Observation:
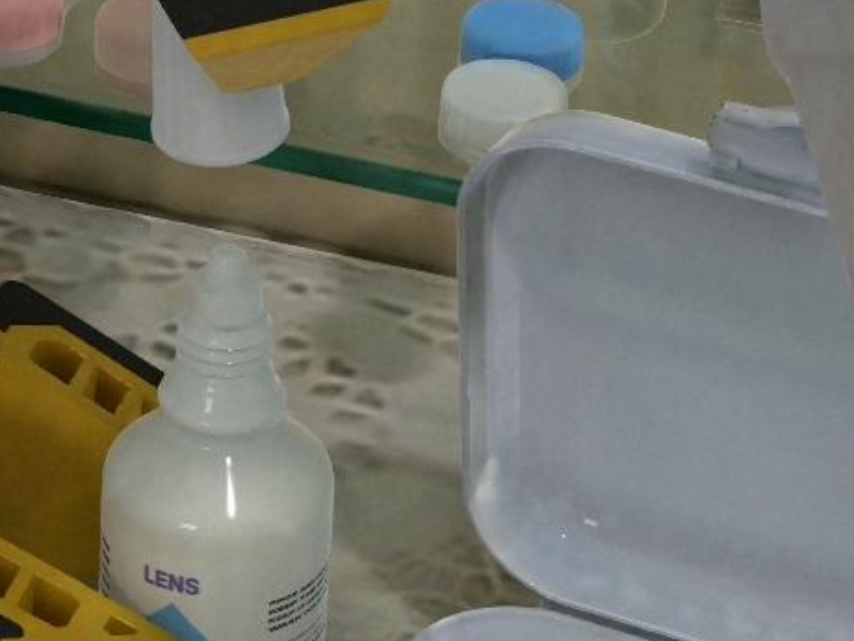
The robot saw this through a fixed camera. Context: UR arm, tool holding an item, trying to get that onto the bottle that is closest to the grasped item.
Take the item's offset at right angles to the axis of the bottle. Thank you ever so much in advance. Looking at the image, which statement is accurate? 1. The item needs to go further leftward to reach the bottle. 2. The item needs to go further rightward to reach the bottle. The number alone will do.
2
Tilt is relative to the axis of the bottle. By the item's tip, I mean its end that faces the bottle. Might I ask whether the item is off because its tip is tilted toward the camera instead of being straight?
No
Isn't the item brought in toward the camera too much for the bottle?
Yes
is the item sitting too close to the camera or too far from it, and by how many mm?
too close to the camera, 3.7 mm
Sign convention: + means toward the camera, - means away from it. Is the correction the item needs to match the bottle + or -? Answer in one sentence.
The correction is -.
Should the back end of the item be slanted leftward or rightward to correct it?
It should be slanted rightward.
